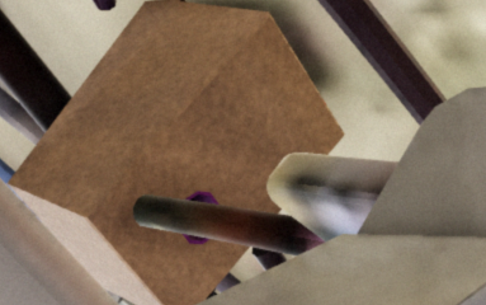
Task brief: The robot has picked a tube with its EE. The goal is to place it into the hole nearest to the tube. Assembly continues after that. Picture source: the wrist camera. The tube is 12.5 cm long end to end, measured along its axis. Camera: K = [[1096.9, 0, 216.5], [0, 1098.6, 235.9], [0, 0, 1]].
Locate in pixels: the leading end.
(145, 210)

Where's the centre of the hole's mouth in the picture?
(200, 217)

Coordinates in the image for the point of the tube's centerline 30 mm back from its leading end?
(268, 234)

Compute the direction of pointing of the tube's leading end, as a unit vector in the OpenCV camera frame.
[-0.60, -0.13, 0.79]

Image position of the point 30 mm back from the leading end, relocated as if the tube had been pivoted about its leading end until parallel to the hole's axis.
(266, 257)

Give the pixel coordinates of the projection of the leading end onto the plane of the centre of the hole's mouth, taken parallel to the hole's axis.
(134, 205)

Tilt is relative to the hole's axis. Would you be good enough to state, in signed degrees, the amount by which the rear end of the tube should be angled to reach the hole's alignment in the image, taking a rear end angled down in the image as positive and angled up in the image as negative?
+6°

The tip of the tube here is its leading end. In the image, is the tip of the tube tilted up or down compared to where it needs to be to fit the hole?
down

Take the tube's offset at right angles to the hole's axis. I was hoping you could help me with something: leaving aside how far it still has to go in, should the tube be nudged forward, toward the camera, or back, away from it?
back

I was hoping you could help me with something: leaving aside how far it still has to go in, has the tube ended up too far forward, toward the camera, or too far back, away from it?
forward

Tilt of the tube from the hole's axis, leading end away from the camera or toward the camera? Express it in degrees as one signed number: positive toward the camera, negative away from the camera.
-2

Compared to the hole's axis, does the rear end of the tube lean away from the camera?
No
